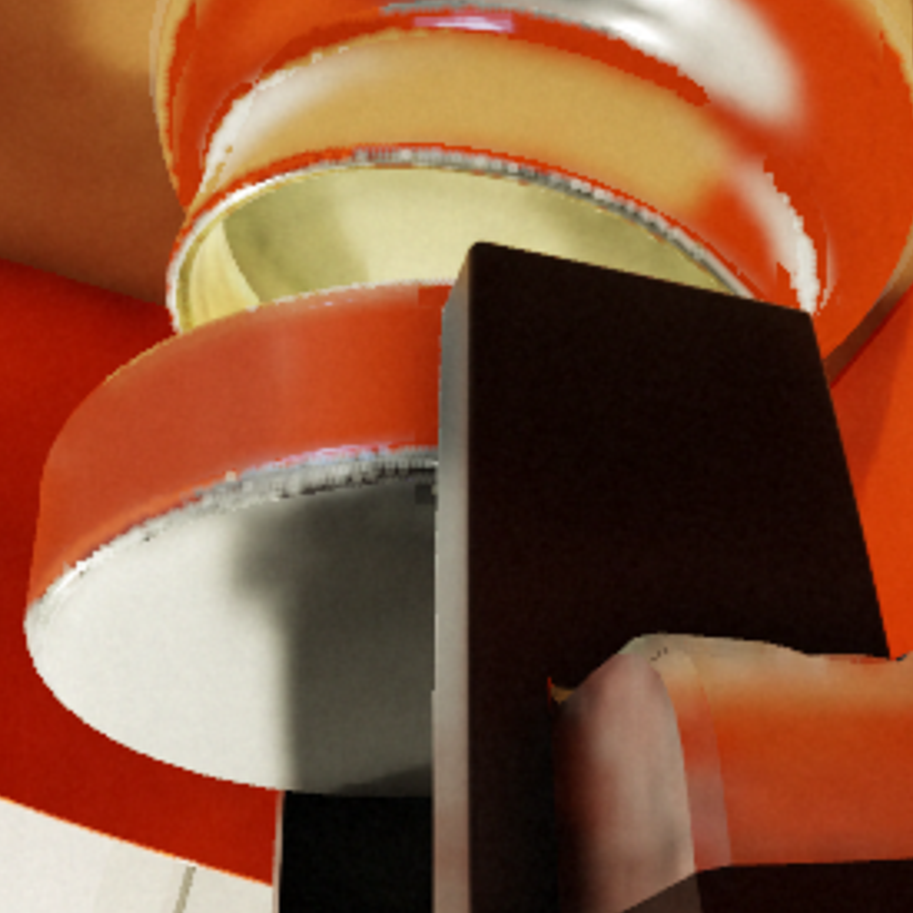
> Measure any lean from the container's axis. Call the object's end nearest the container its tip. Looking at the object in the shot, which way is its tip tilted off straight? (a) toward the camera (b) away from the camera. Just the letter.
b
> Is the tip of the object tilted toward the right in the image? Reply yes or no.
no
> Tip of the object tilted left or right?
Left
